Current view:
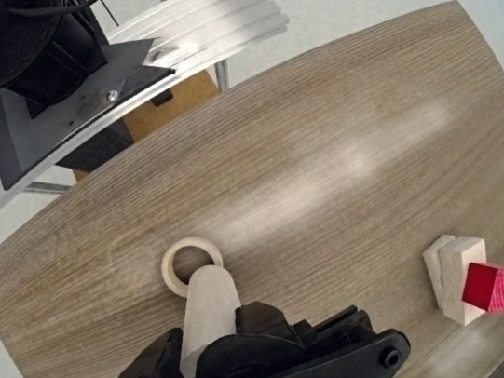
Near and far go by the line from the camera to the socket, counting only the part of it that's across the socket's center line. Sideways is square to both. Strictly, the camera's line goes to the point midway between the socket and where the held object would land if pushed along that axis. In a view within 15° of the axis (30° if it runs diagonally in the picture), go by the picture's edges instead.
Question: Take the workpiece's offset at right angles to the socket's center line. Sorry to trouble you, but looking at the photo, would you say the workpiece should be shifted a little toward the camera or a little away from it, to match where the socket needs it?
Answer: toward
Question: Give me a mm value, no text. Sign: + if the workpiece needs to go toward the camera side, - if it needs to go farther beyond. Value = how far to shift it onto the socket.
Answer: 3.0
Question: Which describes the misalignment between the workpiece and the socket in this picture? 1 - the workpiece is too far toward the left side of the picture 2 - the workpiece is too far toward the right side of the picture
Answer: 2
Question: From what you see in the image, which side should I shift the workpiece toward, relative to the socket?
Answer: The left
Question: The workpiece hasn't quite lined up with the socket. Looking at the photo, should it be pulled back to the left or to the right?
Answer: It should be pulled back to the left.
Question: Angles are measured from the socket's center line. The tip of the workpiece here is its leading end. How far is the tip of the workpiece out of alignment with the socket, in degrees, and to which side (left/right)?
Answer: 9 degrees, left
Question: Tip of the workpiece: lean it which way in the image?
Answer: Right
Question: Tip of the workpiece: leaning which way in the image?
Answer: Left
